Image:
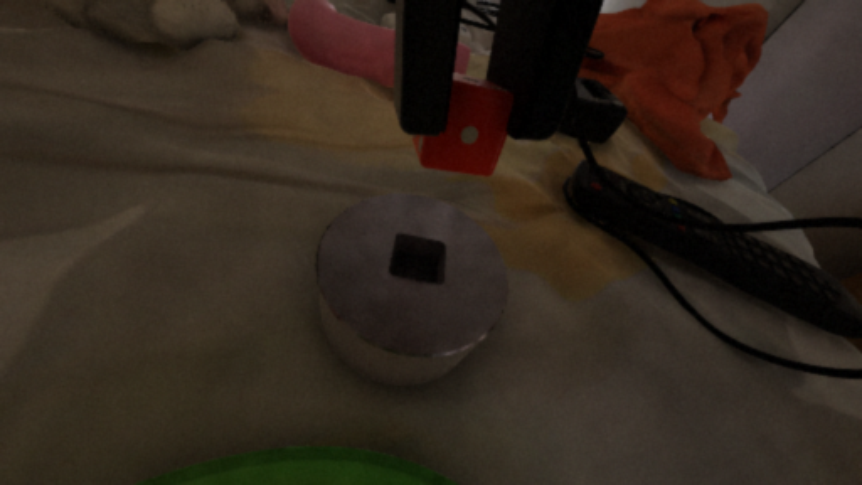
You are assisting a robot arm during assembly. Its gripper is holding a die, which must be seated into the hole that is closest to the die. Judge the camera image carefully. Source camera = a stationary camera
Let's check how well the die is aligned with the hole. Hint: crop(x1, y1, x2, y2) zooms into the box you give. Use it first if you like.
crop(270, 40, 570, 340)
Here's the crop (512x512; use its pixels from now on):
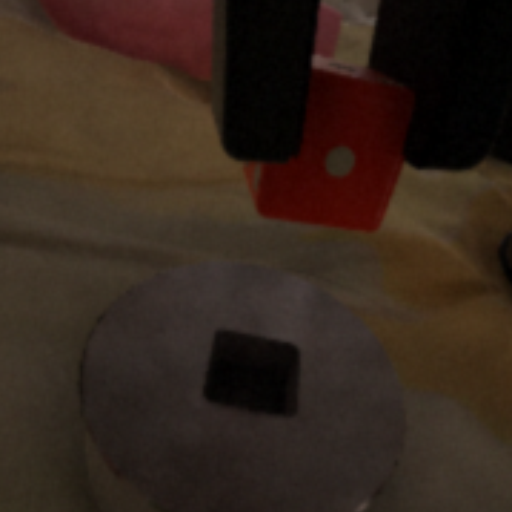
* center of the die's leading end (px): (305, 203)
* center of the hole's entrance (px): (254, 370)
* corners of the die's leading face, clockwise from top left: (239, 173), (344, 190), (380, 238), (255, 220)
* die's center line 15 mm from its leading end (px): (340, 71)
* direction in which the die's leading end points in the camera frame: [-0.21, 0.78, 0.59]
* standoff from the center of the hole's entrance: 33.4 mm
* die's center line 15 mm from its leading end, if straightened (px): (347, 81)
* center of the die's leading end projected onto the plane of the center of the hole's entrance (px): (251, 361)
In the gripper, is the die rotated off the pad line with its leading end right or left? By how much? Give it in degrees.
left, 6 deg
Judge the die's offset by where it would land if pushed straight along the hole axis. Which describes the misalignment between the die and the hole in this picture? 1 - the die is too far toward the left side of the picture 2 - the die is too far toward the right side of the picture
1
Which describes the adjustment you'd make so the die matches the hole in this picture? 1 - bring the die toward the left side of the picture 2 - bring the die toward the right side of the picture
2
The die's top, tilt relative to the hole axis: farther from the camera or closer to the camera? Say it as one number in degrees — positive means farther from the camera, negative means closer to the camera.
12
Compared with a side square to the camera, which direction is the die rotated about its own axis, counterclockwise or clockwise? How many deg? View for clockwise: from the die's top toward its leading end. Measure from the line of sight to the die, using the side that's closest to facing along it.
counterclockwise, 18 deg
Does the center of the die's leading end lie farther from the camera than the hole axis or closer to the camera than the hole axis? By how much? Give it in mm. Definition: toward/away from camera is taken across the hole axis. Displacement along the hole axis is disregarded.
farther, 1.8 mm
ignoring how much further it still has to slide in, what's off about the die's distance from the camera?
it's too far
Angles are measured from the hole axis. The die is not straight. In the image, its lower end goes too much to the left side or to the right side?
right
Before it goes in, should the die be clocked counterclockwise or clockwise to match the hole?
clockwise
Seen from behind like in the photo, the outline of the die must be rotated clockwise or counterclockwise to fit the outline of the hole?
clockwise
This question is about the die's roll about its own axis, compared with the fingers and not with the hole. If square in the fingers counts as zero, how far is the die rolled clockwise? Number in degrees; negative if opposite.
0
